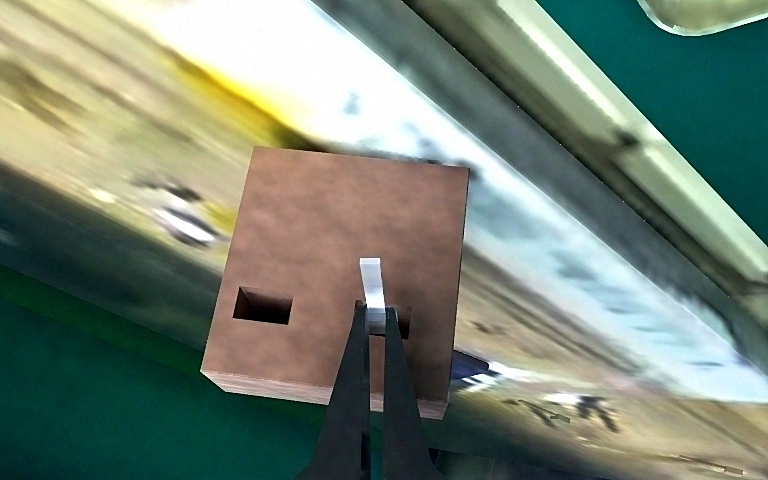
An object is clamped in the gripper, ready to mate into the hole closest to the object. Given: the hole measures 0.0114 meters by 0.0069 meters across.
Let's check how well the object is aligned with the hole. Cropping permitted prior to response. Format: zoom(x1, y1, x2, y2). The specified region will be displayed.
zoom(290, 240, 470, 420)
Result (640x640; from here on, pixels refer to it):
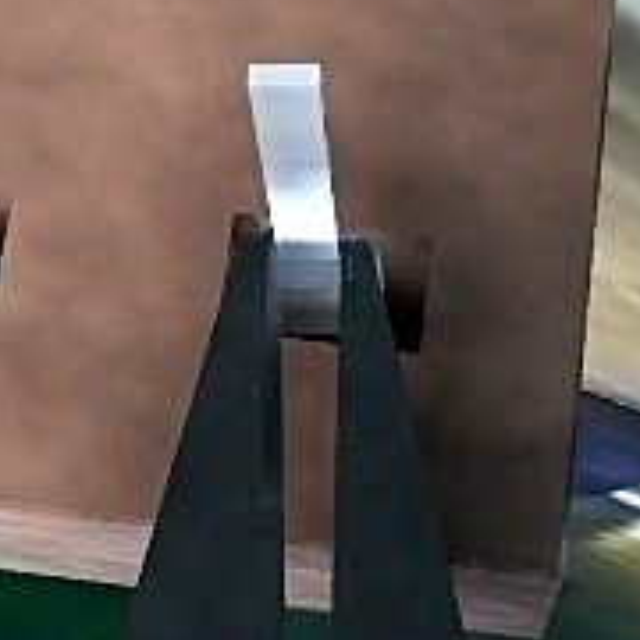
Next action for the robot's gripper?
Tilt the object's rear end 3 degrees nearer to the camera, pivoting on its leading end. Roll it 7 degrees clockwise, as seen from its rear end. Shift the object 3.7 mm further from the camera. Then push it straight in.
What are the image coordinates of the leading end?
(315, 310)
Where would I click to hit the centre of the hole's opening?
(325, 282)
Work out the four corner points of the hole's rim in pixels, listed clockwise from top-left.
(234, 212), (433, 236), (419, 354), (216, 329)
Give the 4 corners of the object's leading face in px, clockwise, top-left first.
(249, 287), (382, 287), (382, 333), (248, 332)
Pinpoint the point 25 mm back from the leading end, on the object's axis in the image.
(287, 119)
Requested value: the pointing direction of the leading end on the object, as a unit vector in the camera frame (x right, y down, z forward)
[0.04, 0.44, 0.89]
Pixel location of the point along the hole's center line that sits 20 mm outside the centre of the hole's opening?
(316, 163)
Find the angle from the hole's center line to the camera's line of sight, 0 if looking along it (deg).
17 degrees
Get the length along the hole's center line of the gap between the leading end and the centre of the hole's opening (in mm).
7.4 mm
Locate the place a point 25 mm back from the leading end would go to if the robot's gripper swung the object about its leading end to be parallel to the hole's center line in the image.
(300, 148)
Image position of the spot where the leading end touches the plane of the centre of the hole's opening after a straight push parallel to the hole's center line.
(319, 347)
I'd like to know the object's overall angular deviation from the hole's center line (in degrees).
3 degrees
